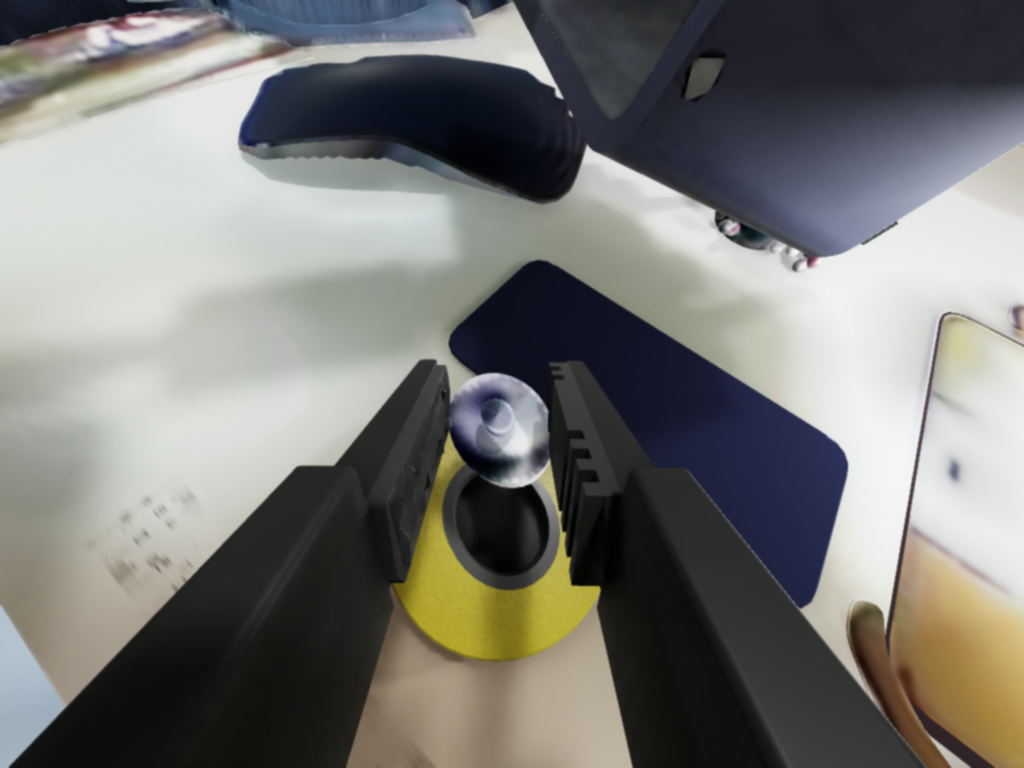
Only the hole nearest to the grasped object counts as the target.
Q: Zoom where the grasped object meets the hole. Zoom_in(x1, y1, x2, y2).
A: zoom_in(310, 330, 660, 680)
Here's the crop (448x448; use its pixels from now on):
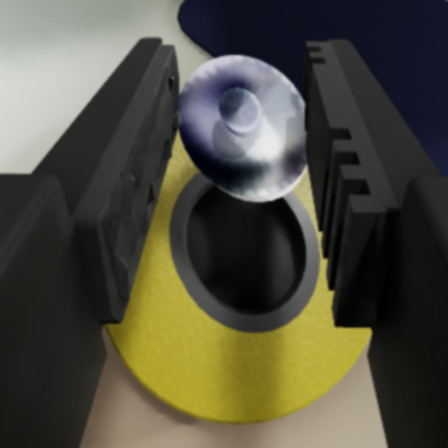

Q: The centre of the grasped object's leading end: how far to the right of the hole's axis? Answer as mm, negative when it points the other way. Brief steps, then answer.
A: Leading end at x=248, y=135, hole at x=244, y=240
Gap along the axis ≈ 25.7 mm
Pushed straight in, it lands at x=241, y=164
Its miss has a component of 4.0 px left
Scale that way ≈ 4.29 px/mm
Offset = 4.0 / 4.29 = 0.9 mm
Answer: -0.9

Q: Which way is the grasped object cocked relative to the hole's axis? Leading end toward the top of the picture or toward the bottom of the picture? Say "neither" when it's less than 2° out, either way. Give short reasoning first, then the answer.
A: Leading end at x=248, y=135
10 mm back along its center line: x=246, y=124
If it were straight, that would be at x=252, y=117
The difference has a component of 6.9 px toward the bottom of the picture
At about 5.91 px/mm, that's 6.9 / 5.91 = 1.2 mm
Its back end leans asin(1.2 / 10) = 7° that way, so its leading end points toward the top of the picture
Answer: up

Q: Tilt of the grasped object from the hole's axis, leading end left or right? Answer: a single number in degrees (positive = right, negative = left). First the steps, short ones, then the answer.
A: Leading end at x=248, y=135
10 mm back along its center line: x=246, y=124
If it were straight, that would be at x=252, y=117
The difference has a component of 5.2 px left
At about 6.15 px/mm, that's 5.2 / 6.15 = 0.8 mm
Its back end leans asin(0.8 / 10) = 5° that way, so its leading end points right
Answer: 5

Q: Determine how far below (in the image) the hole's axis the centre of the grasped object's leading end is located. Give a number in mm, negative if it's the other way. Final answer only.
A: -16.8

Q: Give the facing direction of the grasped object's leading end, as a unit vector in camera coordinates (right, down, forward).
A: [0.00, 0.32, 0.95]
